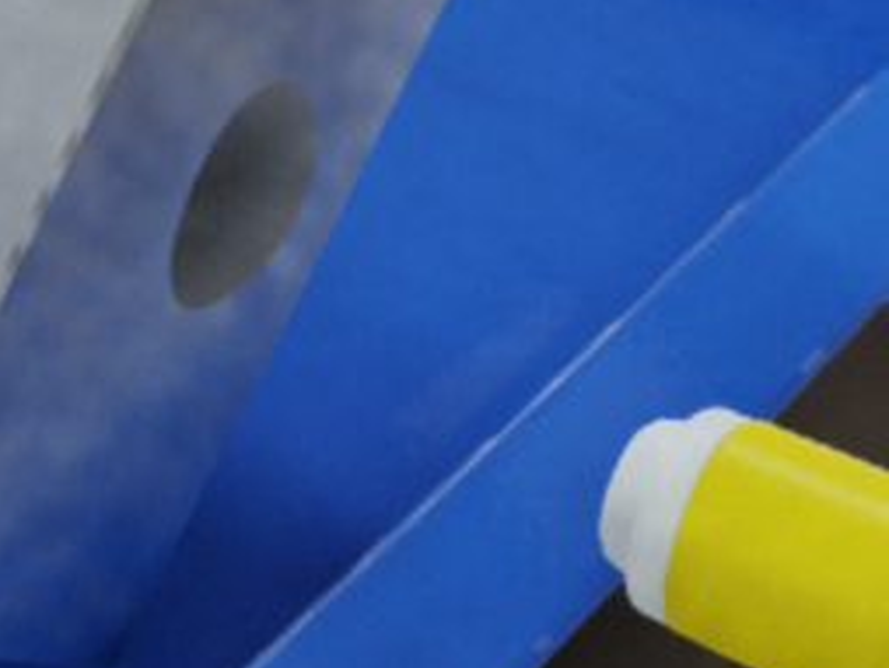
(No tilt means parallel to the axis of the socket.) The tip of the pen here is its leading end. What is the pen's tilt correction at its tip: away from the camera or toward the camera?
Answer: The tip needs 6° toward the camera.
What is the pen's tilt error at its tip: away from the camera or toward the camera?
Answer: The tip is off by 6° away from the camera.
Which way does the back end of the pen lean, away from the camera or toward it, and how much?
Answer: Toward the camera, 6 degrees.
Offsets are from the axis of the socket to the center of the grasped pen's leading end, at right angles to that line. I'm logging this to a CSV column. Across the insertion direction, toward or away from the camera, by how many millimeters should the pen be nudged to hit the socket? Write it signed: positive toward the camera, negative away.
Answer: -3.4
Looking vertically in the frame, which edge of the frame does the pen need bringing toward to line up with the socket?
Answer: The top edge
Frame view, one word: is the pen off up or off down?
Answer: down
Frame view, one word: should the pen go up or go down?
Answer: up
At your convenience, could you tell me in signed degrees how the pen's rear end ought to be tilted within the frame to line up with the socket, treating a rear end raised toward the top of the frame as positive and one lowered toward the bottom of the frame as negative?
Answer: -4°
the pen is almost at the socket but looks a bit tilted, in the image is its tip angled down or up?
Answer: its tip is angled down.
